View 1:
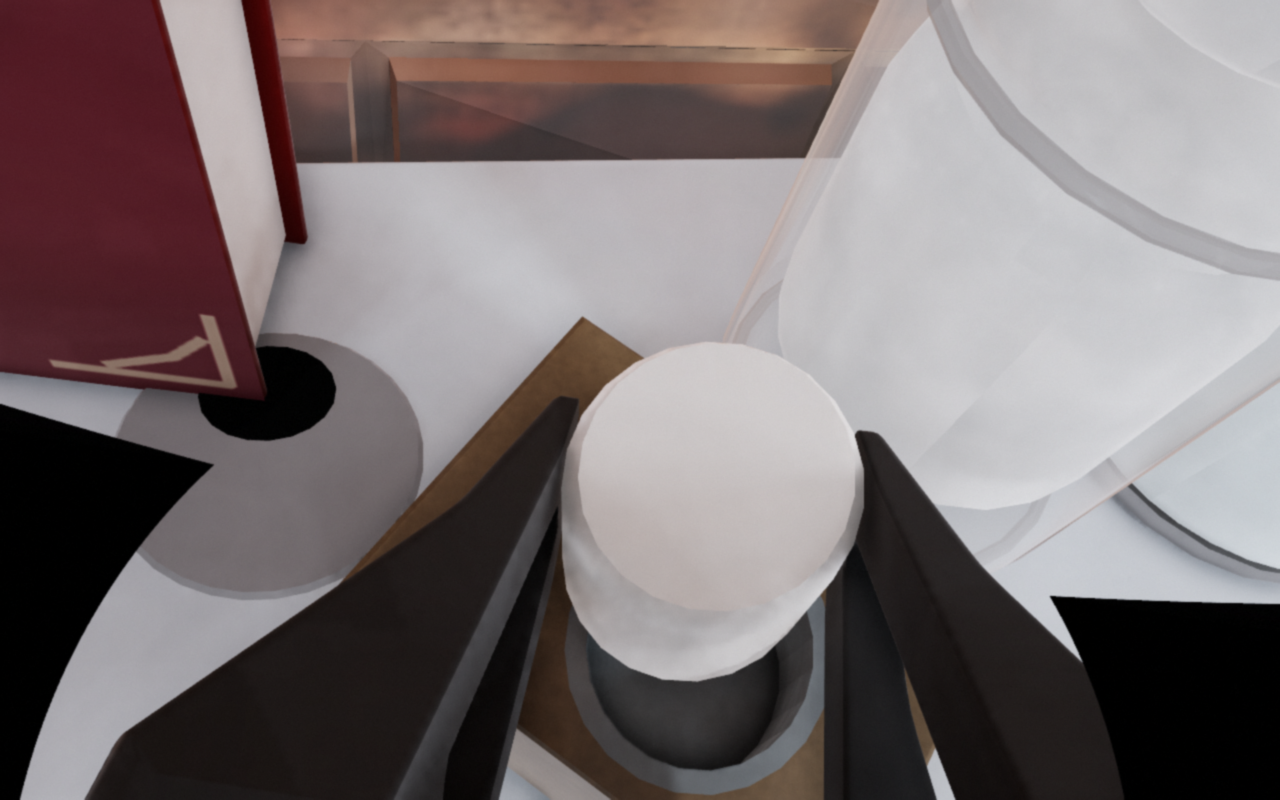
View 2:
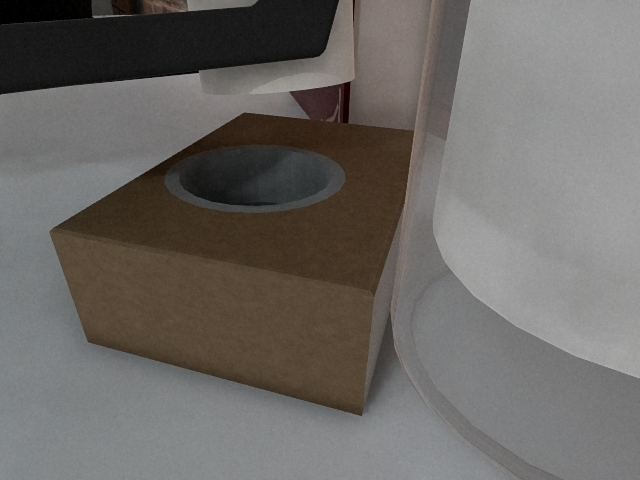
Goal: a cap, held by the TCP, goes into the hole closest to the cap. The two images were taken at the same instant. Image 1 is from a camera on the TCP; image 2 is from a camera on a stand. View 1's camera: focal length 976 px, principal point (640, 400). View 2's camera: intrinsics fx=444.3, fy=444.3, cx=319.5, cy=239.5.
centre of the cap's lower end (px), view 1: (690, 547)
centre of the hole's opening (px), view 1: (702, 642)
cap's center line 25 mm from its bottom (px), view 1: (712, 484)
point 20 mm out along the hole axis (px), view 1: (737, 604)
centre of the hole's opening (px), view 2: (256, 173)
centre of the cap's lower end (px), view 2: (278, 83)
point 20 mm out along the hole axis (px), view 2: (251, 93)
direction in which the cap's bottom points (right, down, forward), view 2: [0.08, 0.90, 0.43]
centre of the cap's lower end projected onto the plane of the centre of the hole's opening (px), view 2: (280, 161)
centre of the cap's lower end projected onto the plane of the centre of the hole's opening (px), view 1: (660, 592)

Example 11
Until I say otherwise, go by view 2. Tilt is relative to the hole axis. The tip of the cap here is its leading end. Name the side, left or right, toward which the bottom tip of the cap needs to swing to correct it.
left

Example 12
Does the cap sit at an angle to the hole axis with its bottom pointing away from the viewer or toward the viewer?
toward

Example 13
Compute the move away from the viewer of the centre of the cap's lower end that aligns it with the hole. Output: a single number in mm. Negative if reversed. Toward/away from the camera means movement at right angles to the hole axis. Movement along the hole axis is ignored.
-7.9

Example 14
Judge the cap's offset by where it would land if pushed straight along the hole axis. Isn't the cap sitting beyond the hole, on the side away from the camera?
Yes

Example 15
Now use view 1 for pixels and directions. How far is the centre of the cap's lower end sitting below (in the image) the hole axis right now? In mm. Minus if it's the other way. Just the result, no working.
-7.8

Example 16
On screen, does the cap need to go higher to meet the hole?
No

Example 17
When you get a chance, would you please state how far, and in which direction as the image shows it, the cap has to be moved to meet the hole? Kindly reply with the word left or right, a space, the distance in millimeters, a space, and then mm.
right 6.7 mm
